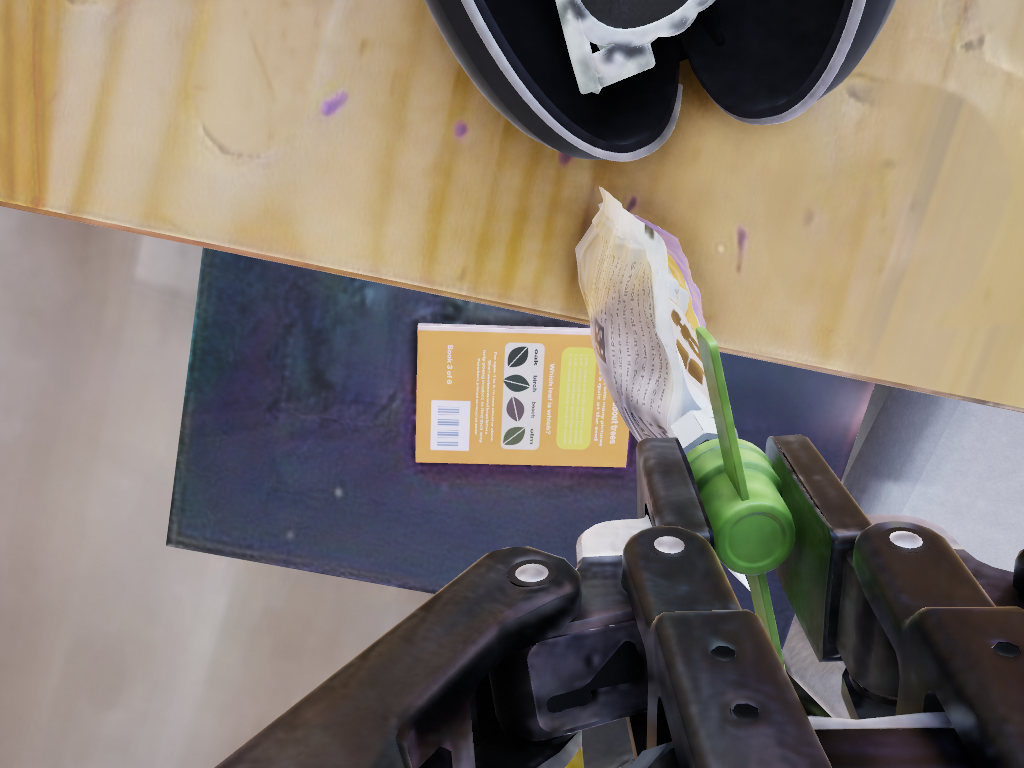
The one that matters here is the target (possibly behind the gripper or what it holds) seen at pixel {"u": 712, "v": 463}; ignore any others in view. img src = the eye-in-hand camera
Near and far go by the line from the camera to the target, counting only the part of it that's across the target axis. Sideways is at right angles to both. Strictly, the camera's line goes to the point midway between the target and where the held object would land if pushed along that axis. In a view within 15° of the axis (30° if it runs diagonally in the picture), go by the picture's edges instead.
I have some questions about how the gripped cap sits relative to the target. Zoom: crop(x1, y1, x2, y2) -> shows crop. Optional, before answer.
crop(650, 390, 840, 580)
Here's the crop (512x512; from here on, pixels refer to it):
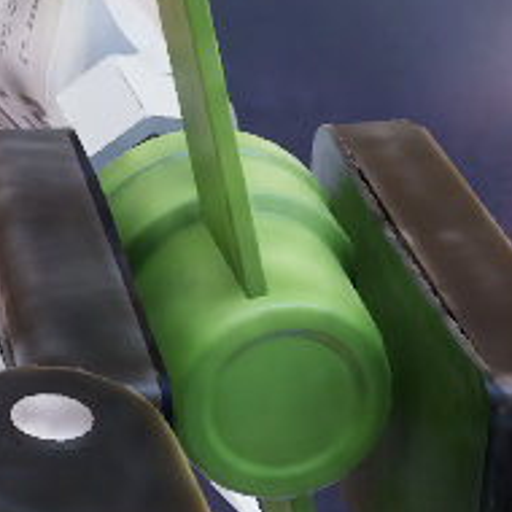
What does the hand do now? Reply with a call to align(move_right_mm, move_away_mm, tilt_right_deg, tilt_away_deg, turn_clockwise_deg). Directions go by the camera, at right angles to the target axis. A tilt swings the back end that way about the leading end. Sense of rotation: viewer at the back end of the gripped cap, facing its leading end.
align(0.4, -0.4, -1, -3, 0)
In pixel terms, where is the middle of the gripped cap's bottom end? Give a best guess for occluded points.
(193, 255)
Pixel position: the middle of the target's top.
(168, 199)
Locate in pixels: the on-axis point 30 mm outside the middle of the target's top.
(287, 402)
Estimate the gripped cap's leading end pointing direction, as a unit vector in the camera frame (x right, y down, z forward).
[-0.07, -0.33, 0.94]
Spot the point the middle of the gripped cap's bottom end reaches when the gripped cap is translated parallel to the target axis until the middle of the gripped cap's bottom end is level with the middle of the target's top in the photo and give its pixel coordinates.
(165, 206)
